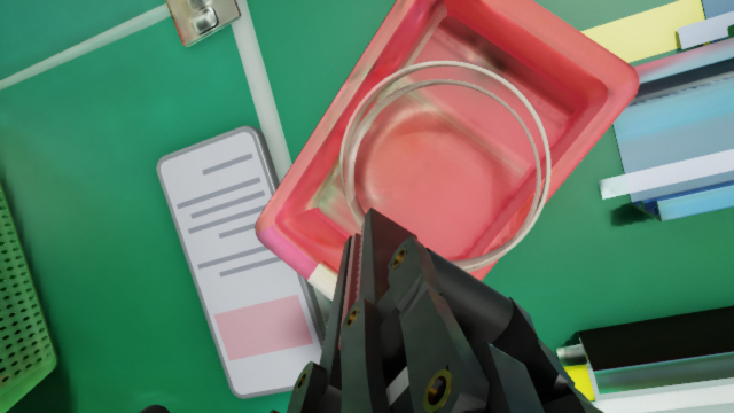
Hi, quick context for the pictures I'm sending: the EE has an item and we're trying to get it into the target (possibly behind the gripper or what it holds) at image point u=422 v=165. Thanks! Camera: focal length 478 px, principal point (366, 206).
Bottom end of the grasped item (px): (441, 174)
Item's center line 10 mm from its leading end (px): (436, 177)
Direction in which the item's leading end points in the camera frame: [0.32, -0.19, 0.93]
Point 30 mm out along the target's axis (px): (409, 170)

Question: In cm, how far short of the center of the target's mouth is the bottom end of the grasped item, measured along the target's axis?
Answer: Can't tell exactly when looking along the axis: about 0.00 to 1.60 cm. A side view would settle it.
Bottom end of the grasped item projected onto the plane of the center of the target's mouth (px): (444, 172)
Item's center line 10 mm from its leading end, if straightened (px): (438, 176)

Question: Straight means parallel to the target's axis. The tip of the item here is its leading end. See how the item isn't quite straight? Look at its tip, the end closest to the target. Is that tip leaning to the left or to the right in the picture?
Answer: Right

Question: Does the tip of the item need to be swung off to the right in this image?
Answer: No.

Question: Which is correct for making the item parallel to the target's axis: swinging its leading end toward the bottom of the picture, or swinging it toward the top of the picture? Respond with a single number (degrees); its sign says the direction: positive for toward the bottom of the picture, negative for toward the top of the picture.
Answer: 3

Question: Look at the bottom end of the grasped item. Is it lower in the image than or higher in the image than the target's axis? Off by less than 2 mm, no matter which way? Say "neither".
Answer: Lower

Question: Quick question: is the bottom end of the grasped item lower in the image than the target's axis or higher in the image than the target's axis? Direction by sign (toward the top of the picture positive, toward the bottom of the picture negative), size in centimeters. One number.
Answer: -0.26
